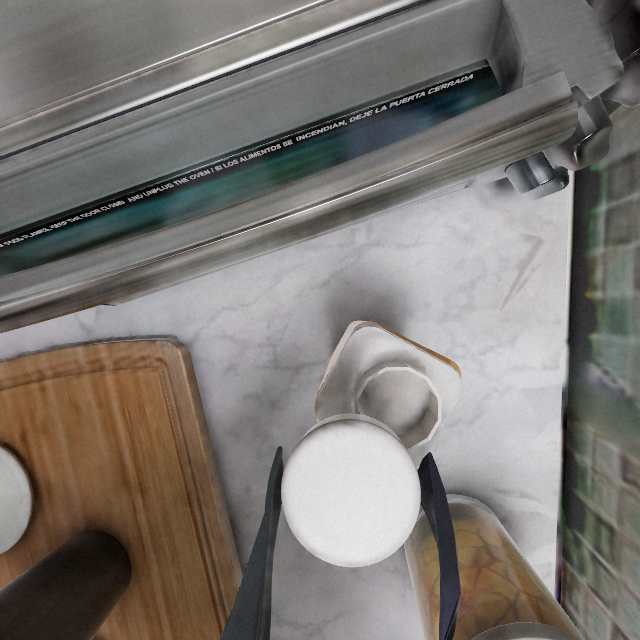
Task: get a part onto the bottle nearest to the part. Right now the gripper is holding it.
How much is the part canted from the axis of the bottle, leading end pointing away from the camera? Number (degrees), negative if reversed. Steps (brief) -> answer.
If it were straight, the part would be seen about 24° from end-on
It's seen about 15° from end-on
Its back end leans 24 - 15 = 9° nearer to the camera, so its leading end points further from the camera
=> 9
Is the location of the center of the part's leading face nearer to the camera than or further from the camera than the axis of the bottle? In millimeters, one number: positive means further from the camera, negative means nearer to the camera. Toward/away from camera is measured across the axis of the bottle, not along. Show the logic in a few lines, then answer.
Leading end at x=350, y=475, bottle at x=397, y=409
Gap along the axis ≈ 30.8 mm
Pushed straight on, it lands at x=349, y=443
Its miss has a component of 23.1 px further from the camera
Scale that way ≈ 2.34 px/mm
Offset = 23.1 / 2.34 = 9.9 mm
=> 9.9
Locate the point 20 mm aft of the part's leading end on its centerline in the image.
x=351, y=495
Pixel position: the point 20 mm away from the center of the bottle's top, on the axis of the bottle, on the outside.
x=405, y=424
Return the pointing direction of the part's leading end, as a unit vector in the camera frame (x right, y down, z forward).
[0.07, 0.12, 0.99]
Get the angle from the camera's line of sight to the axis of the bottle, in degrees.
17°
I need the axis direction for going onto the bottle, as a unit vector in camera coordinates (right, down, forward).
[0.07, -0.04, 1.00]
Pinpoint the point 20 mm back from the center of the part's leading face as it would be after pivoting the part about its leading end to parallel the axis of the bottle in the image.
x=351, y=506
